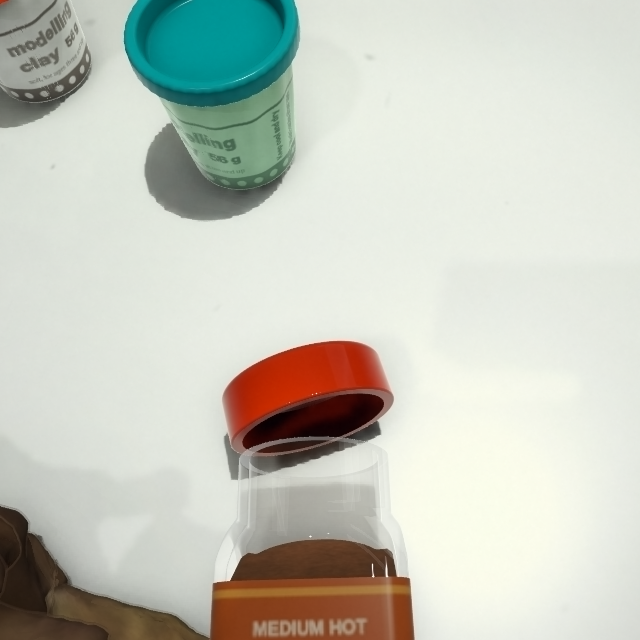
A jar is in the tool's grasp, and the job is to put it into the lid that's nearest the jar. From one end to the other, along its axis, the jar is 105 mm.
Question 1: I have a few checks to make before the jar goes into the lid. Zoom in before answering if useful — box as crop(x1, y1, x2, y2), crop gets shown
crop(50, 250, 440, 640)
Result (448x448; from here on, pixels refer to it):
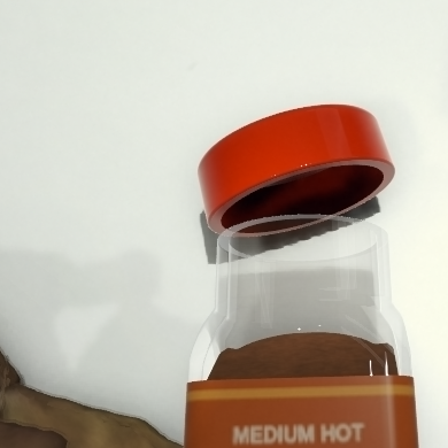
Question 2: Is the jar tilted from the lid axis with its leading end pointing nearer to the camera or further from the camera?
Further
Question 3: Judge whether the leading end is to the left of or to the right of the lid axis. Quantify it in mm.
Left, 2 mm
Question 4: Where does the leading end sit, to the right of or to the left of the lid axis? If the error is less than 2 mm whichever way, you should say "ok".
Left
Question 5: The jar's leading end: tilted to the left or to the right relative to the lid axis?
Right
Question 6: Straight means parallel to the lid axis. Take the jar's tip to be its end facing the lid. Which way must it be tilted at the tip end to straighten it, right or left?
left
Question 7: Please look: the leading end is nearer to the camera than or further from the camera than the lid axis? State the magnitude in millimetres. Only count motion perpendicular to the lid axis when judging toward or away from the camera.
0 mm
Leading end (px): x=303, y=240
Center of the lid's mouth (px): x=303, y=200
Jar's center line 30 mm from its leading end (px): x=305, y=384
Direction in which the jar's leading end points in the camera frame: [-0.02, -0.89, 0.46]
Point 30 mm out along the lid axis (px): x=341, y=332
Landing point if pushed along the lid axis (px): x=292, y=202
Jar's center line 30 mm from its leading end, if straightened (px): x=342, y=379
